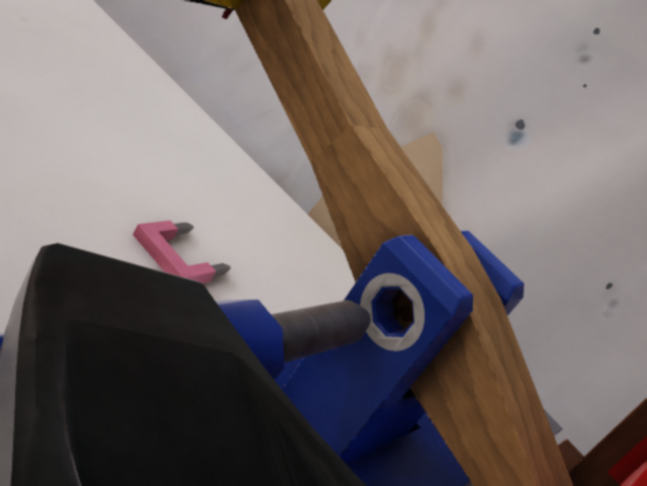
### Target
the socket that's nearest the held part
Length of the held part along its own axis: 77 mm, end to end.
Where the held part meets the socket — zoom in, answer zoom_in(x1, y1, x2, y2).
zoom_in(220, 230, 450, 460)
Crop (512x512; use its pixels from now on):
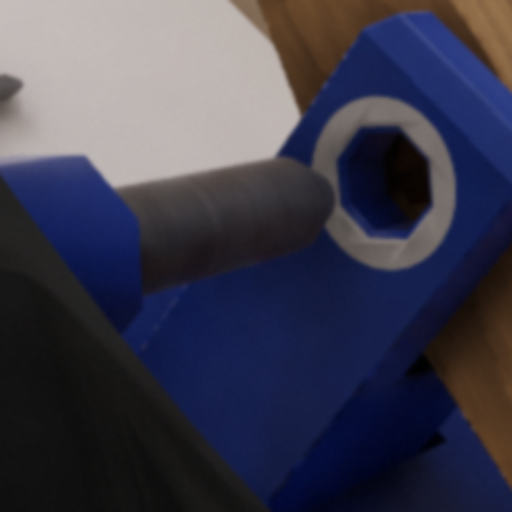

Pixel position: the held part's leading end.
x=313, y=197

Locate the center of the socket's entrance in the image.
x=382, y=182

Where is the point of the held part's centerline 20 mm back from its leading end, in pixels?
x=179, y=229

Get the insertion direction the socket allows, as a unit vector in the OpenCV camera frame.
[0.65, -0.06, 0.76]

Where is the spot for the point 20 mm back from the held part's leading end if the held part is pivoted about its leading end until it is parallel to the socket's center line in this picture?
x=153, y=235

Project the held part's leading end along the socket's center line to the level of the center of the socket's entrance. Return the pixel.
x=348, y=189

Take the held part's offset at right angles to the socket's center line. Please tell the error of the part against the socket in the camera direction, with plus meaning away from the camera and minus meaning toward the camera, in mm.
+3.8 mm

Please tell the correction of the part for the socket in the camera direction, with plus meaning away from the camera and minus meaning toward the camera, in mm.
-3.8 mm

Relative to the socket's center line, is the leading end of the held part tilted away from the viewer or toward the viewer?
Away

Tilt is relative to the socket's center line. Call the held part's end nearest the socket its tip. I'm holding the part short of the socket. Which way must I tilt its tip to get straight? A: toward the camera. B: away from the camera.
A
